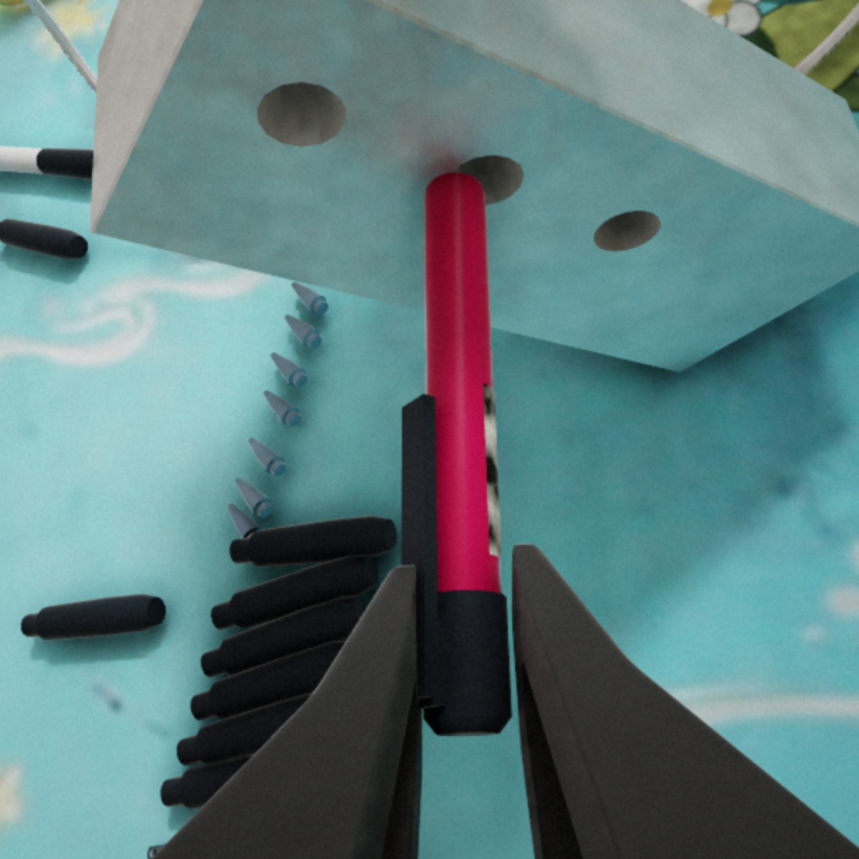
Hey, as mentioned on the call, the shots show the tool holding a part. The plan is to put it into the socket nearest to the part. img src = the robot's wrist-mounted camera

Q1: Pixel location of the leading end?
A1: (454, 190)
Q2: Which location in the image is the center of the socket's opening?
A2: (485, 181)
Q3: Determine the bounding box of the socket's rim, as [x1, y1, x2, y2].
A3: [448, 155, 523, 205]
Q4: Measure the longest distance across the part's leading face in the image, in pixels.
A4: 60
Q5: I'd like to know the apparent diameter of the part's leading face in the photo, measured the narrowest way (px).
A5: 38
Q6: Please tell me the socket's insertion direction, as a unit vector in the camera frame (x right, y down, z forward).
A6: [-0.12, -0.91, 0.39]
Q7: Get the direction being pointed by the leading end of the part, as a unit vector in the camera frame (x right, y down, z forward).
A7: [-0.02, -0.92, 0.40]
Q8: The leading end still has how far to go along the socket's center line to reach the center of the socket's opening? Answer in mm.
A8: 2.3 mm
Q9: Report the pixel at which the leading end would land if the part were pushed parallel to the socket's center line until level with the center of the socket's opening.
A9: (452, 179)
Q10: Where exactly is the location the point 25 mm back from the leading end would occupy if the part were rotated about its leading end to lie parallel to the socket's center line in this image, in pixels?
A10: (475, 322)
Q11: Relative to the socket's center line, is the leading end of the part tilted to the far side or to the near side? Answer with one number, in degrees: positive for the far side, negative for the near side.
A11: 1
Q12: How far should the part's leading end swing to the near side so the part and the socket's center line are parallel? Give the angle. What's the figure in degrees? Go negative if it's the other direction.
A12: 1
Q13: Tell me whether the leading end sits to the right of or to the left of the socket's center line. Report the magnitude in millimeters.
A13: 5.4 mm left
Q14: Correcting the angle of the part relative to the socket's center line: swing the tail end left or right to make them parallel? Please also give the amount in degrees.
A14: 6 deg right
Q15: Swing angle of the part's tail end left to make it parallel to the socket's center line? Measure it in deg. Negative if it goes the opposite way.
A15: -6
